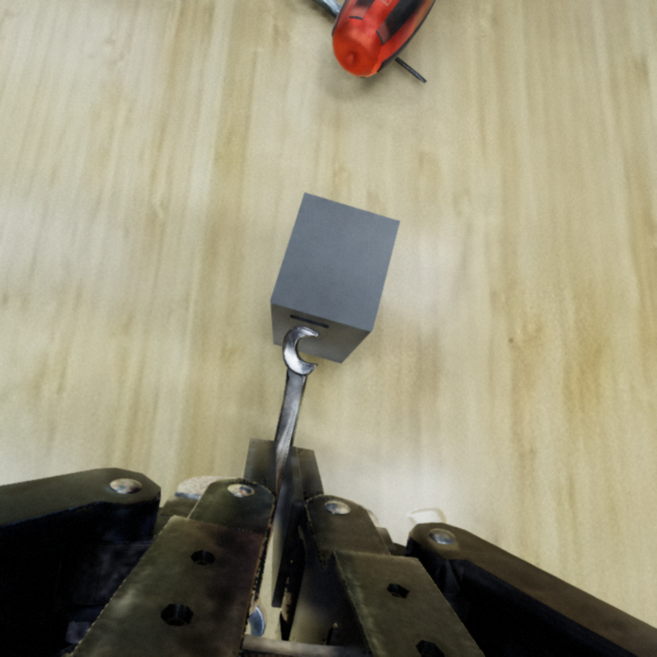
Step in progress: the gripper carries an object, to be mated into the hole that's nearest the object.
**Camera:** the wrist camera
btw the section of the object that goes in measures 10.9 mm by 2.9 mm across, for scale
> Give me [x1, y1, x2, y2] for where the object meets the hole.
[190, 310, 390, 510]
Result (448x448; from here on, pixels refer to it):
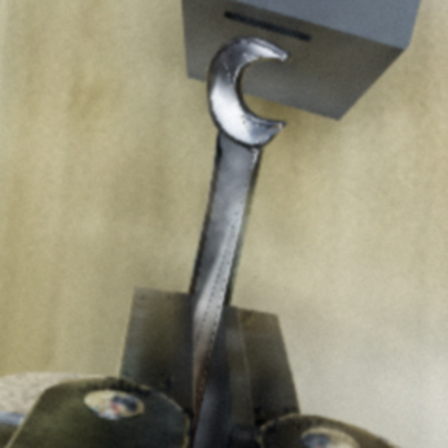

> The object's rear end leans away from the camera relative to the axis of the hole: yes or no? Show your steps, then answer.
If it were straight, the object would be seen about 76° from end-on
It's seen about 91° from end-on
Its rear end leans 91 - 76 = 15° away from the camera, so its leading end points toward the camera
Final answer: yes

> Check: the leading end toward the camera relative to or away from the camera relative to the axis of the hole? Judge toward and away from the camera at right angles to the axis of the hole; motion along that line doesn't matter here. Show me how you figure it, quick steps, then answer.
Leading end at [261, 37], hole at [268, 26]
Gap along the axis ≈ 2.5 mm
Pushed straight in, it lands at [267, 18]
Its miss has a component of 7.2 px toward the camera
Scale that way ≈ 2.03 px/mm
Offset = 7.2 / 2.03 = 3.5 mm
Final answer: toward

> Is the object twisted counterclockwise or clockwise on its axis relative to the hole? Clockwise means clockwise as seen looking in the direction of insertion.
counterclockwise

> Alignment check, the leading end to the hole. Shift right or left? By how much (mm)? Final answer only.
right, 0.4 mm

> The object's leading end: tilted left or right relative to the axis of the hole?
left

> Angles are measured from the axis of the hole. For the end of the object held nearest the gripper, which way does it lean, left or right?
right

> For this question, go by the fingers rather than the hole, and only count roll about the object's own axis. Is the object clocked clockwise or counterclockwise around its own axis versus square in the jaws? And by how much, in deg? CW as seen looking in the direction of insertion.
counterclockwise, 13°
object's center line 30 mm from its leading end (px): [210, 278]
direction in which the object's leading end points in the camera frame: [0.21, -0.98, -0.01]
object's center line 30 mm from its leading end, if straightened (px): [190, 282]
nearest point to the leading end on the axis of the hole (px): [263, 45]
